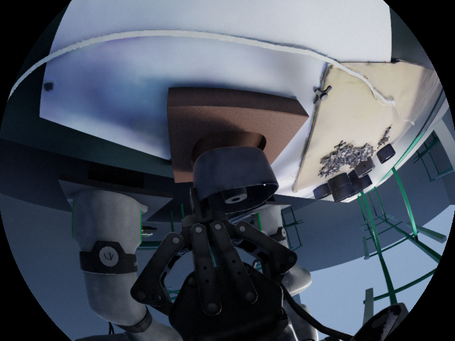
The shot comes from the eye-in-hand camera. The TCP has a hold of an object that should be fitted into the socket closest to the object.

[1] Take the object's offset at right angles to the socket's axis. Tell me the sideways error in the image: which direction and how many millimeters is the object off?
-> Left, 4 mm

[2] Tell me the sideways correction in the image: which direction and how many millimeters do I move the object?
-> Right, 4 mm

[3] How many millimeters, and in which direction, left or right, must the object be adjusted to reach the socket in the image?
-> 4 mm, right
